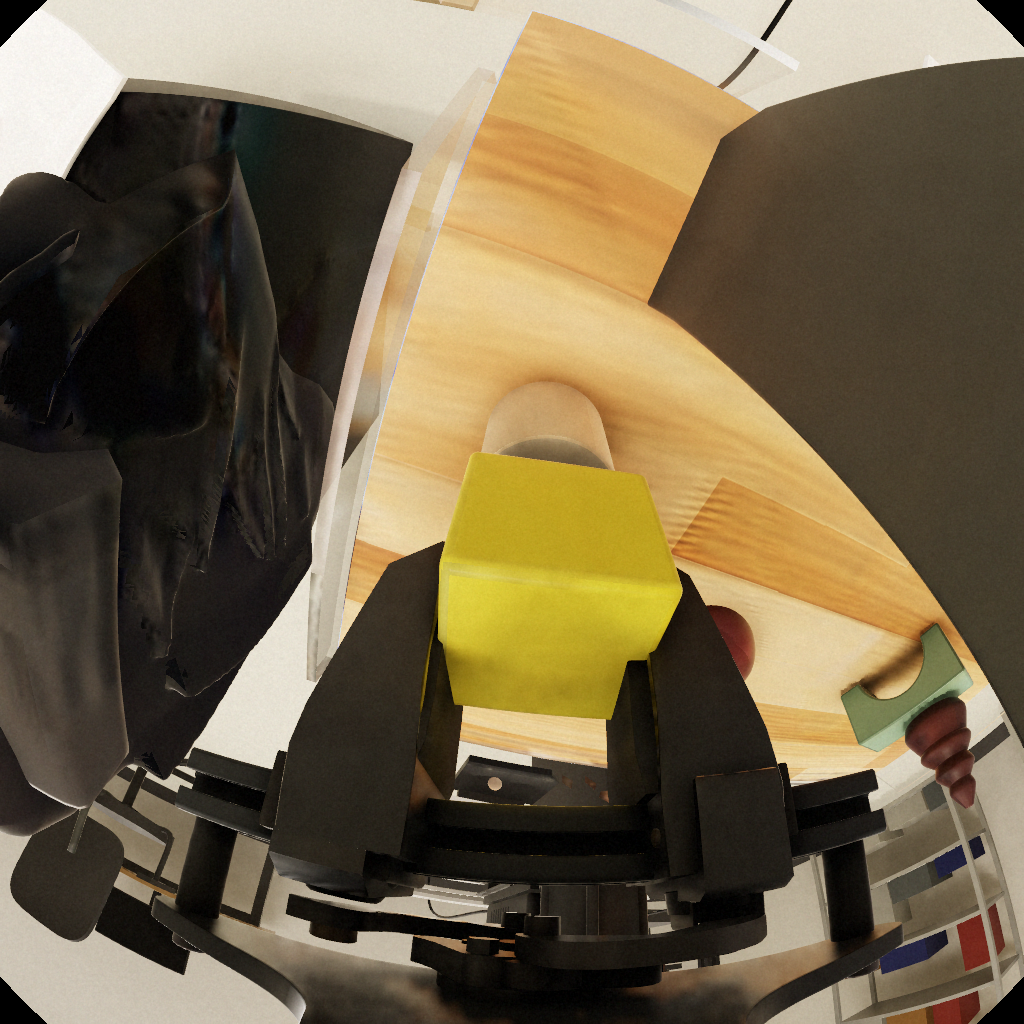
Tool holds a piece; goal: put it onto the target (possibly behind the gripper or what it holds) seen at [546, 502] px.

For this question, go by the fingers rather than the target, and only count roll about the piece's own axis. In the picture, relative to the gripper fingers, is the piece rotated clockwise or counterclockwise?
It's rotated clockwise.
